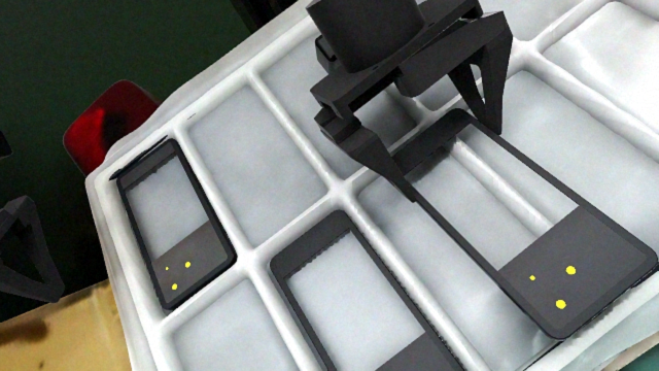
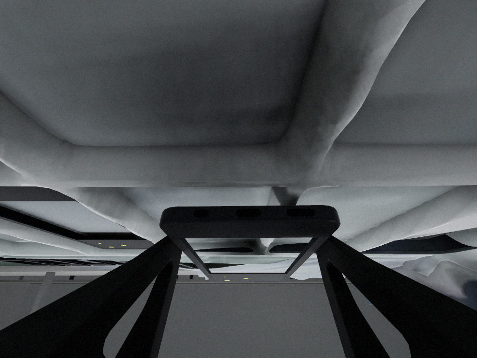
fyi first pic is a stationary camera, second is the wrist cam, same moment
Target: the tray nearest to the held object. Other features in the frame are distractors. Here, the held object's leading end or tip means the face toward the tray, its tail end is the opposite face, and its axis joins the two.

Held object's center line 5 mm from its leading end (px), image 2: (248, 262)
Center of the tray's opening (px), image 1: (460, 236)
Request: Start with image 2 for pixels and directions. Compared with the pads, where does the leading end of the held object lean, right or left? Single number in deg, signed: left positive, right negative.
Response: 0
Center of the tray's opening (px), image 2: (207, 237)
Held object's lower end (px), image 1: (498, 207)
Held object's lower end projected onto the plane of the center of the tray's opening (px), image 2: (247, 238)
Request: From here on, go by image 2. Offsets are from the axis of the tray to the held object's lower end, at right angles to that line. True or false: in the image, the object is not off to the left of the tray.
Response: True
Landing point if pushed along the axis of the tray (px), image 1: (497, 213)
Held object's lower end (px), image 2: (247, 255)
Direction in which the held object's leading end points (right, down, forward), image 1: [0.35, 0.47, 0.81]
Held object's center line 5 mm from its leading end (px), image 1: (498, 204)
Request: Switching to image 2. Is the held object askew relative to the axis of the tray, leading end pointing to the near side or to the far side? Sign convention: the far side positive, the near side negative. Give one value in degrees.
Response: 6
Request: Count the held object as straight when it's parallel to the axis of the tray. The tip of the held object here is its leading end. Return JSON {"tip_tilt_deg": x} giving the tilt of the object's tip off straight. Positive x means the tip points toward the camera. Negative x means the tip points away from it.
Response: {"tip_tilt_deg": -6}
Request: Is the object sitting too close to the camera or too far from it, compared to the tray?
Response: Too far
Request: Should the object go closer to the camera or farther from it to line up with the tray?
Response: Closer
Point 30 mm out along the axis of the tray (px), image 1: (460, 222)
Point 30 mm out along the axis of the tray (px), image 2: (204, 282)
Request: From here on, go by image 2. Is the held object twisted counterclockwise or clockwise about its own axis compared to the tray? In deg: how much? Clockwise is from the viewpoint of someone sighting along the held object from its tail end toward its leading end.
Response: Counterclockwise, 1°
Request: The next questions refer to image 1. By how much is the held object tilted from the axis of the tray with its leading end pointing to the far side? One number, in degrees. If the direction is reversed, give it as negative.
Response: -4
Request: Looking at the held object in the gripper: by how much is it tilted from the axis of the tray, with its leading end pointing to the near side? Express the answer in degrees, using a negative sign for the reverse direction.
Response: 4
